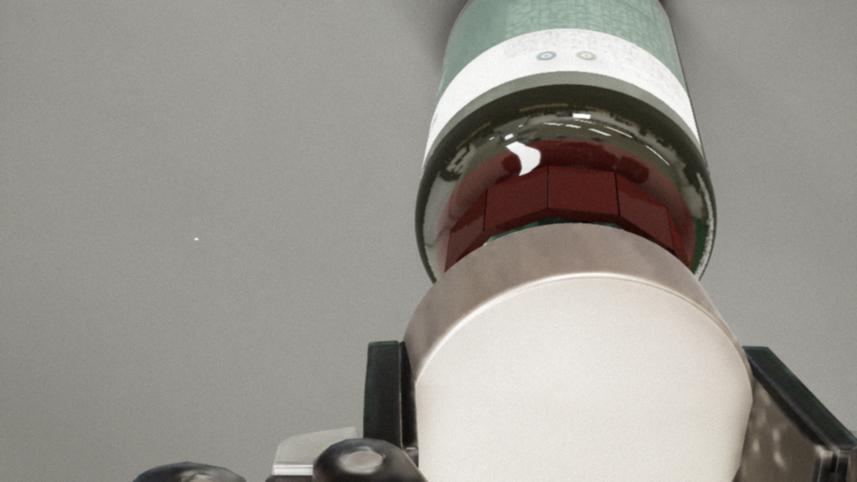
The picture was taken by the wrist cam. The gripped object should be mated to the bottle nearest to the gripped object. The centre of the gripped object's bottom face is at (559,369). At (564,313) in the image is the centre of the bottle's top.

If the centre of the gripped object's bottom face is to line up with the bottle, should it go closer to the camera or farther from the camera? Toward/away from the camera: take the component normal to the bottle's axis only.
Farther
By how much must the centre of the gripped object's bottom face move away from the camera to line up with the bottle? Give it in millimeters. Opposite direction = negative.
6.1
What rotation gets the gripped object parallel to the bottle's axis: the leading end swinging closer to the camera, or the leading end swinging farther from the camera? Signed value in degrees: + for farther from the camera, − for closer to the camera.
-9.4
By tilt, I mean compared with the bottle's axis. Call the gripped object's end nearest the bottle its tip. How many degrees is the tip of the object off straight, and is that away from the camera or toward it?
9.4°, away from the camera
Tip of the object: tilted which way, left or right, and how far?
8.9° to the left
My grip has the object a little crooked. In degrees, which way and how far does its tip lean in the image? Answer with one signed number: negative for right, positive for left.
8.9°
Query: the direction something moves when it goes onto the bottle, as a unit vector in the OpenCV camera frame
[0.10, -0.57, 0.81]
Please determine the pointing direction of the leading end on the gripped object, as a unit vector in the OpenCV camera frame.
[-0.04, -0.42, 0.90]
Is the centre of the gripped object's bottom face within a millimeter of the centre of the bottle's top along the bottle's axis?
No
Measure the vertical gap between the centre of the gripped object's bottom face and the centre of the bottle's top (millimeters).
22.4
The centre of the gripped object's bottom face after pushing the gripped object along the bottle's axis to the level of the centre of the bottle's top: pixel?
(558,288)
